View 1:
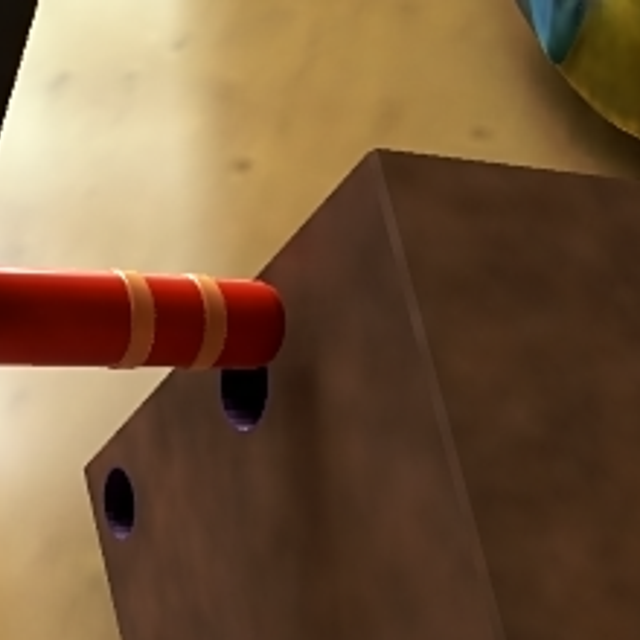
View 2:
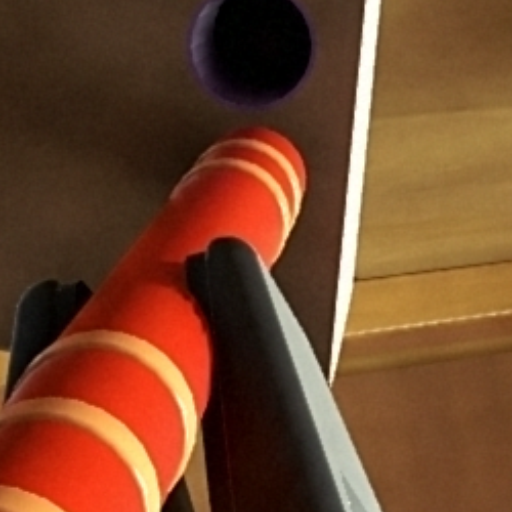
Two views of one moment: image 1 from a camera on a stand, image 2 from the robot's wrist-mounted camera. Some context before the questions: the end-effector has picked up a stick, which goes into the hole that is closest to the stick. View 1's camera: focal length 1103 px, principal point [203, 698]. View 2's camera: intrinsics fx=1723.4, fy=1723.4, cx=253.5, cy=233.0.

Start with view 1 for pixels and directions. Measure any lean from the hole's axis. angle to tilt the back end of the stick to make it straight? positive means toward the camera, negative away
-3.0°
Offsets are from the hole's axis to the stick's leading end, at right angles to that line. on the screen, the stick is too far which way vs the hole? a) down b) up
b
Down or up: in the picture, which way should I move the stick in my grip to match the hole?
down
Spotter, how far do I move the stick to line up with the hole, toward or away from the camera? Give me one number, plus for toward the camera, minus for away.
-7 mm
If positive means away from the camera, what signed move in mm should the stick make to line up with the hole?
+7 mm
